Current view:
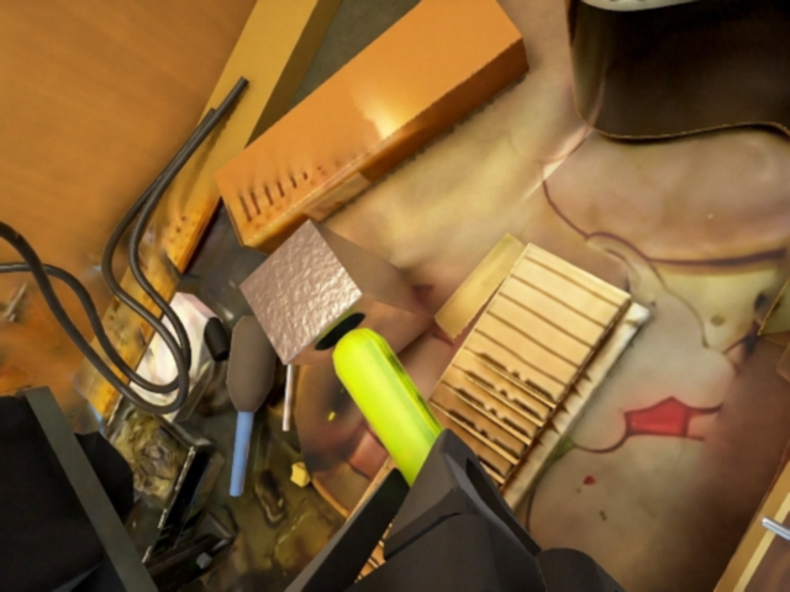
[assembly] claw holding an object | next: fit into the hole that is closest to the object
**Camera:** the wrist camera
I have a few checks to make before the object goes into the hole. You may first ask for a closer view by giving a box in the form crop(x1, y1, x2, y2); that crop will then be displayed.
crop(250, 280, 480, 510)
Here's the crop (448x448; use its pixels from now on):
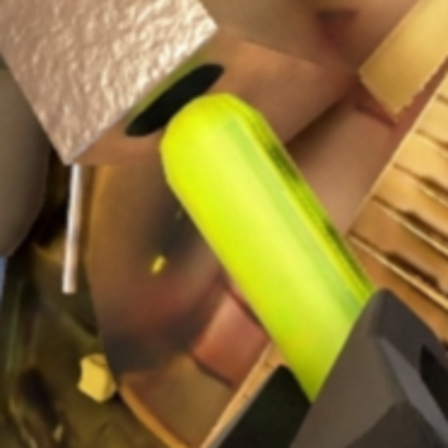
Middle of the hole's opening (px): (175, 101)
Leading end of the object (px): (190, 111)
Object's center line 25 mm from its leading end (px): (253, 206)
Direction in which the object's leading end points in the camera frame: [-0.55, -0.74, 0.38]
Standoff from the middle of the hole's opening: 2 mm
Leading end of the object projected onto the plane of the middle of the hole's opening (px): (184, 102)
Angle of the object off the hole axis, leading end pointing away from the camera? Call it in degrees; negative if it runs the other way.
1.4
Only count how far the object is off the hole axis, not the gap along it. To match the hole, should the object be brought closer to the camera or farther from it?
Closer
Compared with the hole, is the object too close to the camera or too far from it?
Too far
